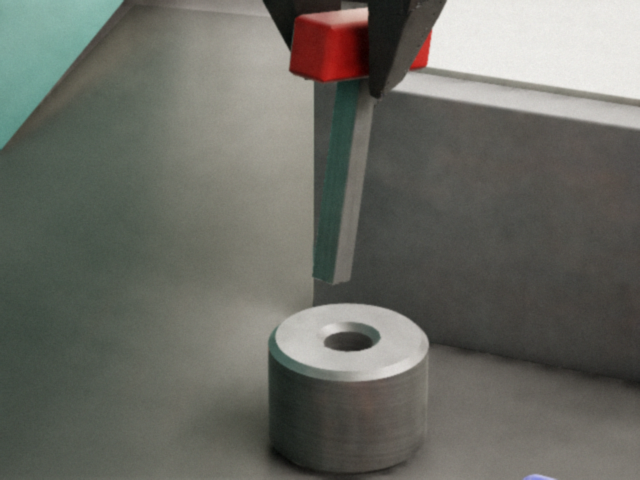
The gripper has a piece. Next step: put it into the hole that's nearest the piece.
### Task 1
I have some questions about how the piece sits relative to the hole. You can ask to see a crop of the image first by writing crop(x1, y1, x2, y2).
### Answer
crop(200, 130, 470, 400)
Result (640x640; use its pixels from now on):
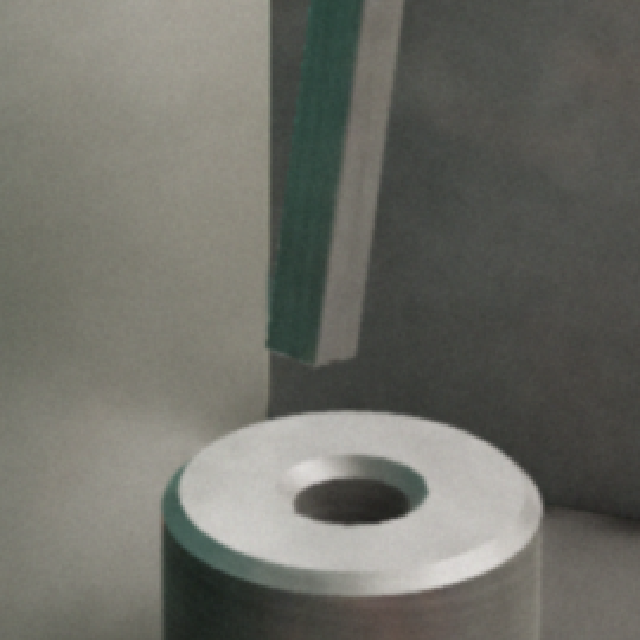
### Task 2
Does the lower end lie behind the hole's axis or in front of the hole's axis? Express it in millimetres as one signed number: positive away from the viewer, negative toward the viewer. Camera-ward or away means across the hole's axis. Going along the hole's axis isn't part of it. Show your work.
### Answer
Lower end at (310, 354), hole at (351, 489)
Gap along the axis ≈ 15.7 mm
Pushed straight in, it lands at (309, 475)
Its miss has a component of 13.5 px away from the viewer
Scale that way ≈ 3.99 px/mm
Offset = 13.5 / 3.99 = 3.4 mm
Answer: 3.4
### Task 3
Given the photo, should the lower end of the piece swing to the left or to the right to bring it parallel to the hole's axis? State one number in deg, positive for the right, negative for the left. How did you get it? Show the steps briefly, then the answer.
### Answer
Lower end at (310, 354)
30 mm back along its center line: (343, 103)
If it were straight, that would be at (311, 115)
The difference has a component of 31.8 px to the right
At about 8.85 px/mm, that's 31.8 / 8.85 = 3.6 mm
Its tail end leans asin(3.6 / 30) = 7° that way, so its lower end points to the left
Answer: 7
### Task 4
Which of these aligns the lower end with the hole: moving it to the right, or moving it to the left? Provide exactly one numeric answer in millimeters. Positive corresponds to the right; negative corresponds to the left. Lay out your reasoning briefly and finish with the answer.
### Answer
Lower end at (310, 354), hole at (351, 489)
Gap along the axis ≈ 15.7 mm
Pushed straight in, it lands at (309, 475)
Its miss has a component of 42.7 px to the left
Scale that way ≈ 8.64 px/mm
Offset = 42.7 / 8.64 = 4.9 mm
Answer: 4.9
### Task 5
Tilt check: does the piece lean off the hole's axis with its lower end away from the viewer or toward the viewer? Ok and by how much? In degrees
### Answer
Toward, 9°
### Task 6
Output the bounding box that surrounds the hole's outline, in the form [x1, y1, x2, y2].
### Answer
[280, 457, 423, 523]
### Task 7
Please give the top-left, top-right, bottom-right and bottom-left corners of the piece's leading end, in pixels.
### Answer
(261, 349), (305, 339), (358, 358), (315, 369)
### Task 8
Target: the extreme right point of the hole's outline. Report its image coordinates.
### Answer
(423, 490)
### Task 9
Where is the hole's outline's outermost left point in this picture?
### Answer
(280, 489)
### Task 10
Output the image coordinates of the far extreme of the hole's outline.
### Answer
(351, 456)
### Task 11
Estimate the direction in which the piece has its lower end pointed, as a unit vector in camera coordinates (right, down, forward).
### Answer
[-0.13, 0.95, 0.28]
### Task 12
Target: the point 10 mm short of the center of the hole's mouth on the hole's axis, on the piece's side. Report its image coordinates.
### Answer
(352, 412)
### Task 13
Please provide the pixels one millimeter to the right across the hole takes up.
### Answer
8.7
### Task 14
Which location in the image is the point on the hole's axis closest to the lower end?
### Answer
(353, 367)
